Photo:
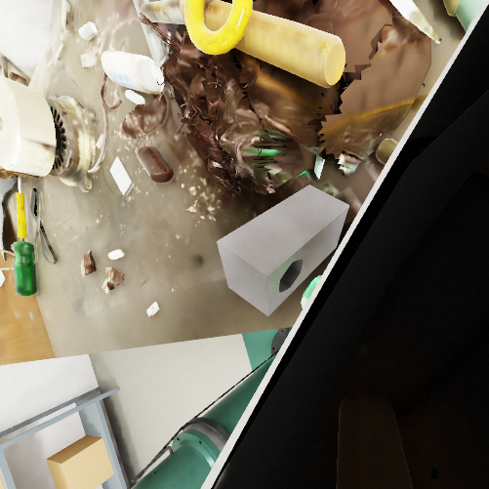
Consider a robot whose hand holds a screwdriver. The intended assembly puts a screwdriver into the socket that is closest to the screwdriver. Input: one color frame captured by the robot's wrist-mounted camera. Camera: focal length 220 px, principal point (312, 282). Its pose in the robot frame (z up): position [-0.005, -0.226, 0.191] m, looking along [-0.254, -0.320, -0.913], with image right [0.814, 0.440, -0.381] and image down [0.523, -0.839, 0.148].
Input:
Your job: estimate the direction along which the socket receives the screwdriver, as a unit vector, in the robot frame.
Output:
[-1.00, 0.00, 0.00]

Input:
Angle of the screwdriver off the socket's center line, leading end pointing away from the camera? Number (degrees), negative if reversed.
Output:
-2

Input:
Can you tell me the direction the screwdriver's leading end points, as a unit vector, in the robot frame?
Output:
[-1.00, 0.03, 0.03]

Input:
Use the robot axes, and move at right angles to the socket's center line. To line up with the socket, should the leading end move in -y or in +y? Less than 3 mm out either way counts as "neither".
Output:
neither
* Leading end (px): (309, 288)
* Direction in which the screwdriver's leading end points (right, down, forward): [-0.81, -0.54, 0.22]
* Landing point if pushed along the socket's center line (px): (291, 276)
